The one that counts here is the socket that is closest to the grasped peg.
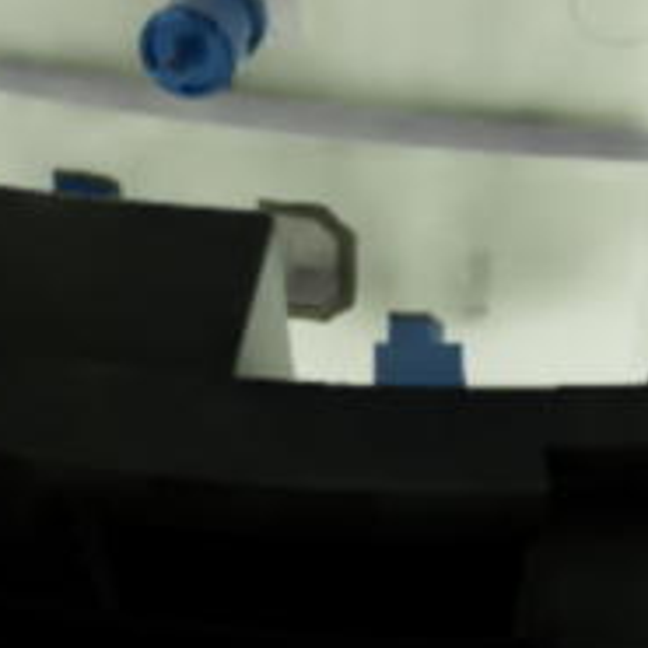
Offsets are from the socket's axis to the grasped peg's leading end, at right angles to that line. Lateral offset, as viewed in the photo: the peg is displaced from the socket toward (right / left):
Right

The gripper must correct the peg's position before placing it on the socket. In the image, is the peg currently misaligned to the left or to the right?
To the right

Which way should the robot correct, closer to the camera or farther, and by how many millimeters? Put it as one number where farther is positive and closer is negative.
-1.3 mm

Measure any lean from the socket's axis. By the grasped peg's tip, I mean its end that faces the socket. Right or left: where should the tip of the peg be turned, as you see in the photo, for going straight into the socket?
right

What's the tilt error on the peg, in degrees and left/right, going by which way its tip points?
7° left
